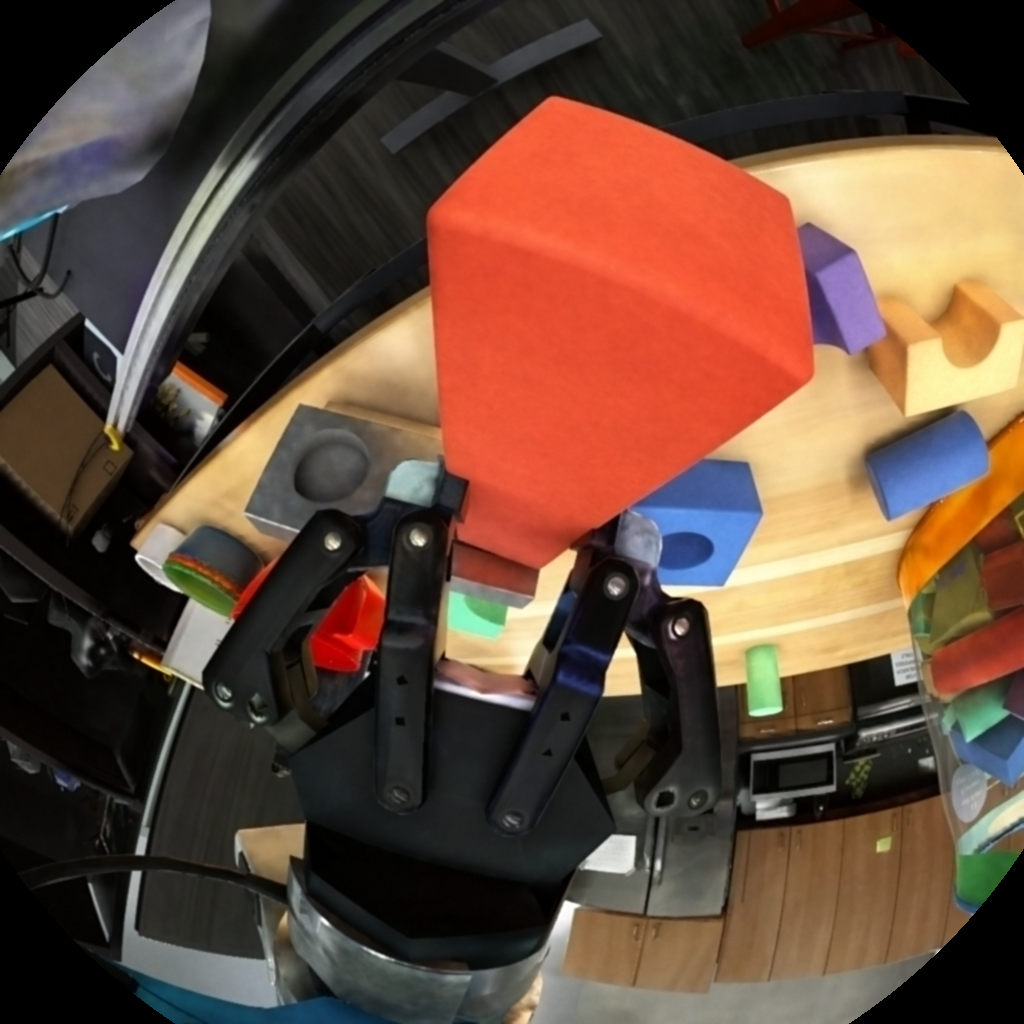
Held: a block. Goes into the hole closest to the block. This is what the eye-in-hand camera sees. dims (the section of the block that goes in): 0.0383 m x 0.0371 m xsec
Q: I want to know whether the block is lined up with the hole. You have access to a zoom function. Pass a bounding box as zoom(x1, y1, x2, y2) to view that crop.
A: zoom(290, 180, 750, 640)
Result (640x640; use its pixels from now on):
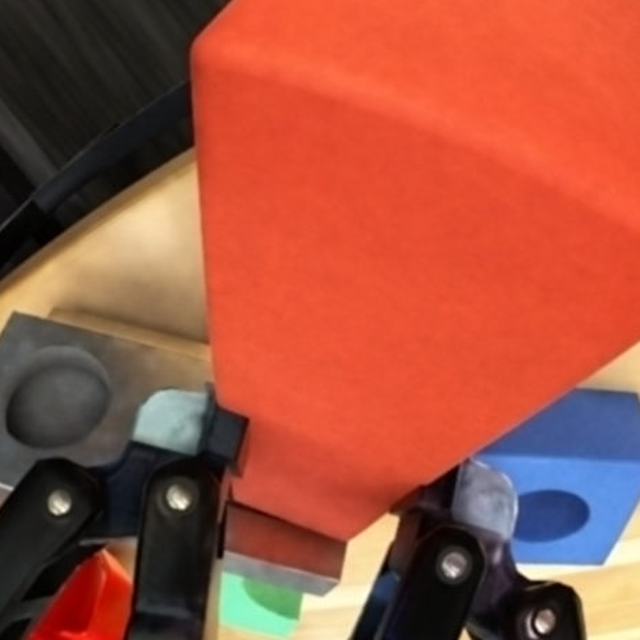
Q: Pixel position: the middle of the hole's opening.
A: [246, 448]
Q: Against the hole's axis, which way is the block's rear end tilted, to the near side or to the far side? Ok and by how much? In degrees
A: 12° to the near side
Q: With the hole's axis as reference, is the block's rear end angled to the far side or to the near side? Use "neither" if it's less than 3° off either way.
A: near side
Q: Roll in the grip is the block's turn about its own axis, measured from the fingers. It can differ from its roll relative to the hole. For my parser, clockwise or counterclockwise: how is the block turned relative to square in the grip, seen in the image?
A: clockwise
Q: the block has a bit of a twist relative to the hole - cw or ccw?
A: cw
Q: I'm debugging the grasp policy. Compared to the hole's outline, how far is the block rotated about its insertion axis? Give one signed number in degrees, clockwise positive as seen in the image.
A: 6°
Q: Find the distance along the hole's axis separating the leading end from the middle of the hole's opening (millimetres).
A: 5
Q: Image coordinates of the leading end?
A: [312, 463]
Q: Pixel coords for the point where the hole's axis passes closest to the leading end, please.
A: [247, 441]
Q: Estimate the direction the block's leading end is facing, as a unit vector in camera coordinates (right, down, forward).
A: [-0.11, 0.24, 0.97]
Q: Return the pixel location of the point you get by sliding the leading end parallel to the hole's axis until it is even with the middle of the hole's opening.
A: [308, 470]
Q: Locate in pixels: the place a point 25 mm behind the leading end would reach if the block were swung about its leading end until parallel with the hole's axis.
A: [331, 426]
